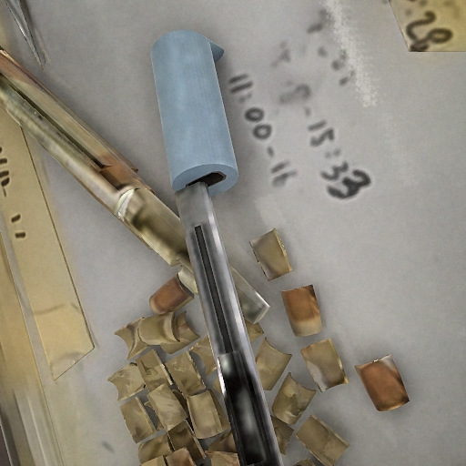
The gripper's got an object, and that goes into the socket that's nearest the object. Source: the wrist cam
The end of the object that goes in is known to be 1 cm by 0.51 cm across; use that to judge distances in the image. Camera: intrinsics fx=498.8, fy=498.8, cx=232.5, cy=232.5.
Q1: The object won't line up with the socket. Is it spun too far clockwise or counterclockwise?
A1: It's spun 11° too far clockwise.
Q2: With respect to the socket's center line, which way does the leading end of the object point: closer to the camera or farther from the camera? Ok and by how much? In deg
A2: closer, 1 degree
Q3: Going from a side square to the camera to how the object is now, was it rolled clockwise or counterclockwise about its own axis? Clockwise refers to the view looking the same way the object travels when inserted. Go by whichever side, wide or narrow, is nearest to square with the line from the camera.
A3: counterclockwise
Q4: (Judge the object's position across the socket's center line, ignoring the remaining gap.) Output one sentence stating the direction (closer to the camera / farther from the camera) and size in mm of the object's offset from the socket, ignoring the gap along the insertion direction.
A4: The object is 1.6 mm farther from the camera.
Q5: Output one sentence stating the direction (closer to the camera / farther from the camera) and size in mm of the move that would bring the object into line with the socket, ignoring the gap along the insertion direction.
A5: Move it 1.6 mm closer to the camera.
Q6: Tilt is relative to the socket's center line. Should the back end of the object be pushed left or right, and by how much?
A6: Left, 4°
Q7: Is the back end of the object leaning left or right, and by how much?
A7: Right, 4°
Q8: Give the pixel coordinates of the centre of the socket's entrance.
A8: [205, 181]
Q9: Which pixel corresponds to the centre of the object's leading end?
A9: [190, 189]
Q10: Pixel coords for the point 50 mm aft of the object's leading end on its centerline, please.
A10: [233, 353]
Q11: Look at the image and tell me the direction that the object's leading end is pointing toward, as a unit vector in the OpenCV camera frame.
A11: [-0.25, -0.90, 0.36]
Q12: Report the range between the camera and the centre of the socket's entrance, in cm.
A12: 15.0 cm
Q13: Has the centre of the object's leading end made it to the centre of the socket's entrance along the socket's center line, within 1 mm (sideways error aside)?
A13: yes
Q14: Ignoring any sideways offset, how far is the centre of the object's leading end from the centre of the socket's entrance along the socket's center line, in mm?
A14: 0.8 mm
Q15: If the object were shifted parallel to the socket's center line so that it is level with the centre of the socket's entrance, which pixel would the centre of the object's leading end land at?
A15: [190, 187]
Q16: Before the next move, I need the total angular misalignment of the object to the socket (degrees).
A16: 4 degrees
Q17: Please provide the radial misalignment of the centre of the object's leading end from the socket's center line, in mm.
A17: 5.0 mm
